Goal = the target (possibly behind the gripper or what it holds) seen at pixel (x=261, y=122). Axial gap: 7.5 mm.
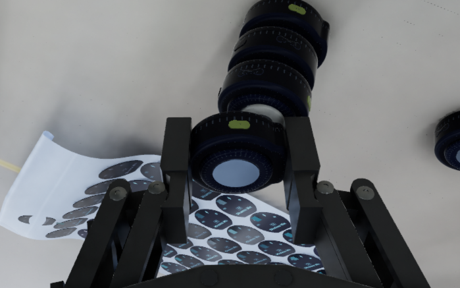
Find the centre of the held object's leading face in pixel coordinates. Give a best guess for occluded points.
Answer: (237, 142)

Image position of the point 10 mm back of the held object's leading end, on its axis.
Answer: (238, 168)

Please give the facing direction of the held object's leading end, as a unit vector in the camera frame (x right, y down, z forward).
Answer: [0.01, -0.78, 0.62]

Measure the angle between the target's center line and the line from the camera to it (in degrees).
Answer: 53°

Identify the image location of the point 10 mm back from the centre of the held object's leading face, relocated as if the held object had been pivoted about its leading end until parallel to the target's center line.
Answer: (230, 168)

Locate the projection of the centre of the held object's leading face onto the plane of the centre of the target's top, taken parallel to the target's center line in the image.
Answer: (243, 123)

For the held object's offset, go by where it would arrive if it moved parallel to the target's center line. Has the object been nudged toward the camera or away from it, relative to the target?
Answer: Away from it

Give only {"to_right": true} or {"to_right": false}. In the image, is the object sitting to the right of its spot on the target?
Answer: {"to_right": false}

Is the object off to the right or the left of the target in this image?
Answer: The left

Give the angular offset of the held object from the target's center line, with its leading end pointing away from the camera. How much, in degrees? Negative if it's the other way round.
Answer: 6

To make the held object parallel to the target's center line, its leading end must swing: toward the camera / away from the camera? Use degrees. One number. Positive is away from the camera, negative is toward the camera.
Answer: -6

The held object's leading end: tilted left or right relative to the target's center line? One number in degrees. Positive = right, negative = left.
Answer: -13

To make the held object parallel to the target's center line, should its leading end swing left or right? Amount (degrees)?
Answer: Right, 13°
